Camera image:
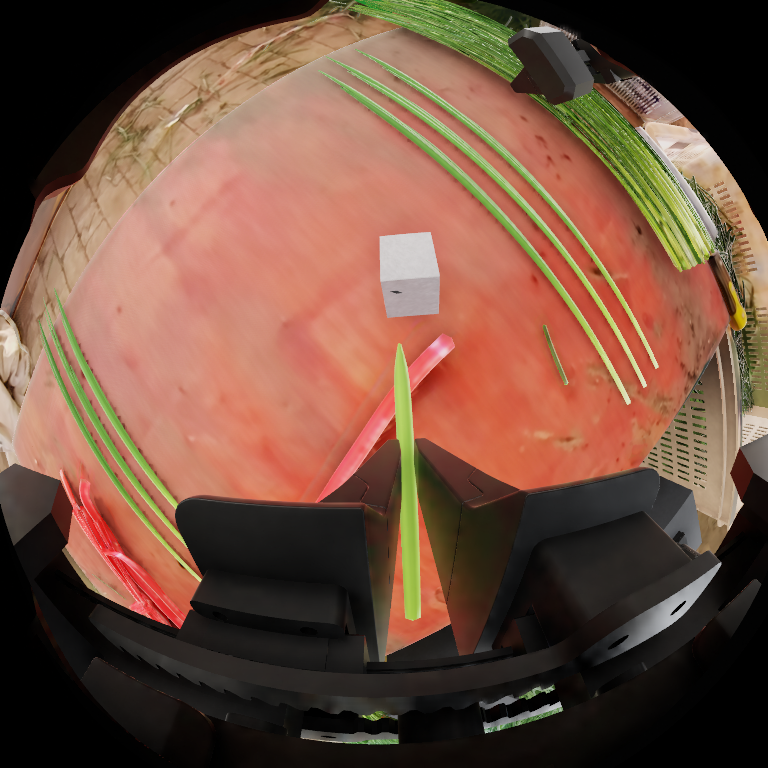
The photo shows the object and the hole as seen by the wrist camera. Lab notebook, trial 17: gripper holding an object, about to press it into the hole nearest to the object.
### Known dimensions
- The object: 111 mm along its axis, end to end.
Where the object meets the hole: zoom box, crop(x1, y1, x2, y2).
crop(300, 250, 480, 430)
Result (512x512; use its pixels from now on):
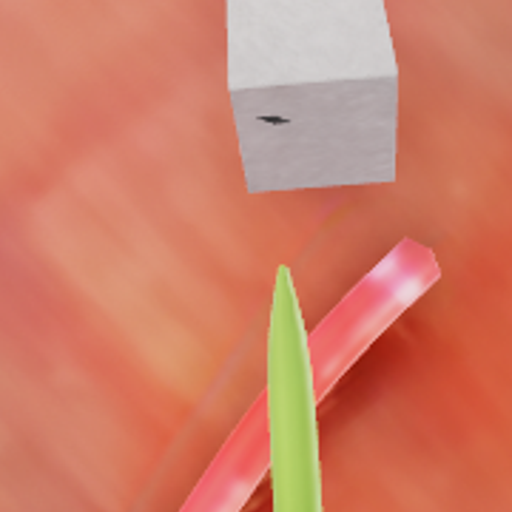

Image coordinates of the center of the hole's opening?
x=275, y=119

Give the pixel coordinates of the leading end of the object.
x=283, y=265

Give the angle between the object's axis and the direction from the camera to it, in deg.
55.1

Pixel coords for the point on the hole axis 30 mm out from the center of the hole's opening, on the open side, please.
x=283, y=255

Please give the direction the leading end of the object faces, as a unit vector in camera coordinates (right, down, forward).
[-0.03, -0.89, 0.46]

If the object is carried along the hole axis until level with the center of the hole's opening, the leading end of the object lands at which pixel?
x=273, y=111

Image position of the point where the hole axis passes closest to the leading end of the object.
x=284, y=272

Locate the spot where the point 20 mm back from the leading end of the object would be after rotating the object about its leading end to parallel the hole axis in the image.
x=289, y=380

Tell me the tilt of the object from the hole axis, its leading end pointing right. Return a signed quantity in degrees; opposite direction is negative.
-0.5

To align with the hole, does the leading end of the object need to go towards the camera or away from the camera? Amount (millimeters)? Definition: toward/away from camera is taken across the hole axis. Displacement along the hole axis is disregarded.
2.1 mm away

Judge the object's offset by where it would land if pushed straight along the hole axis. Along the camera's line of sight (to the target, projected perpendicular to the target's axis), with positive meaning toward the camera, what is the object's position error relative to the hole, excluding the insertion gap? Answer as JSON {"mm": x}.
{"mm": 2.1}
